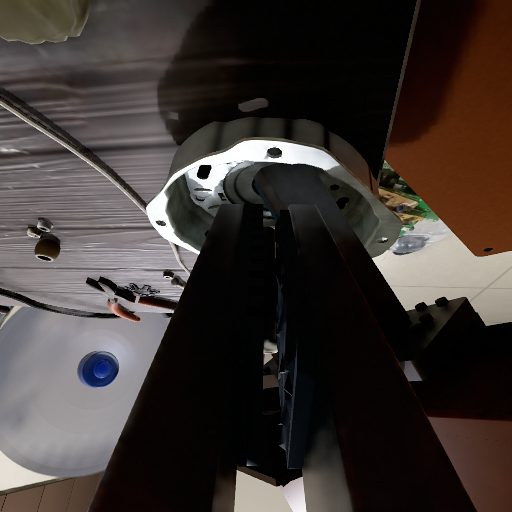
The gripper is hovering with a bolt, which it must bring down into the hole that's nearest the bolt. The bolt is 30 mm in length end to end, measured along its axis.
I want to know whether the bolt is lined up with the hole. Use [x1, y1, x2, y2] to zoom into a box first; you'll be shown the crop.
[120, 140, 390, 410]
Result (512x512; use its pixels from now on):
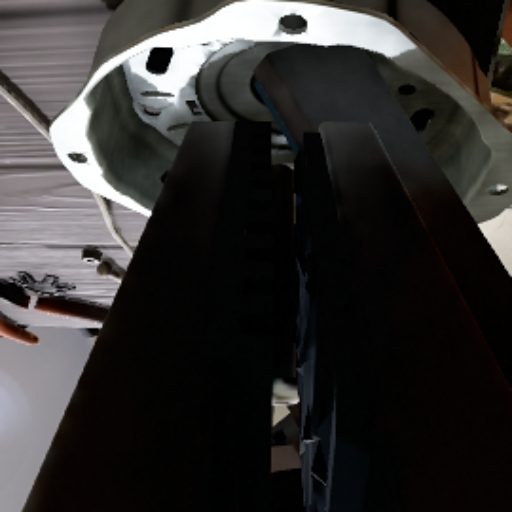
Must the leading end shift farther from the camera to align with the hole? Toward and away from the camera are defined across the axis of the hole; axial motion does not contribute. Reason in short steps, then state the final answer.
Leading end at (278, 168), hole at (293, 24)
Gap along the axis ≈ 26.5 mm
Pushed straight in, it lands at (292, 15)
Its miss has a component of 8.9 px closer to the camera
Scale that way ≈ 4.66 px/mm
Offset = 8.9 / 4.66 = 1.9 mm
=> yes
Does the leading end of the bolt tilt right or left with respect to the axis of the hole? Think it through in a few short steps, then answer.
Leading end at (278, 168)
30 mm back along its center line: (277, 401)
If it were straight, that would be at (257, 398)
The difference has a component of 20.8 px right
At about 8.7 px/mm, that's 20.8 / 8.7 = 2.4 mm
Its tail end leans asin(2.4 / 30) = 5° that way, so its leading end points left
=> left
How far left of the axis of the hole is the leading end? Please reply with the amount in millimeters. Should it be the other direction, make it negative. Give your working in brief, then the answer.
Leading end at (278, 168), hole at (293, 24)
Gap along the axis ≈ 26.5 mm
Pushed straight in, it lands at (292, 15)
Its miss has a component of 1.5 px left
Scale that way ≈ 6.58 px/mm
Offset = 1.5 / 6.58 = 0.2 mm
=> 0.2
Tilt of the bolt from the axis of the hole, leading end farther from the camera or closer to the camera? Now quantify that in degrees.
closer, 5°
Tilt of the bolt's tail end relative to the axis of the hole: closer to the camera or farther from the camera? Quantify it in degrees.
farther, 5°
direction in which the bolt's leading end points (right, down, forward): [0.01, -0.94, 0.35]
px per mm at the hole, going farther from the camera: 4.6
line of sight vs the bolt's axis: 65°
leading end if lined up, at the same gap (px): (279, 175)
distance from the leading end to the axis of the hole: 1.9 mm
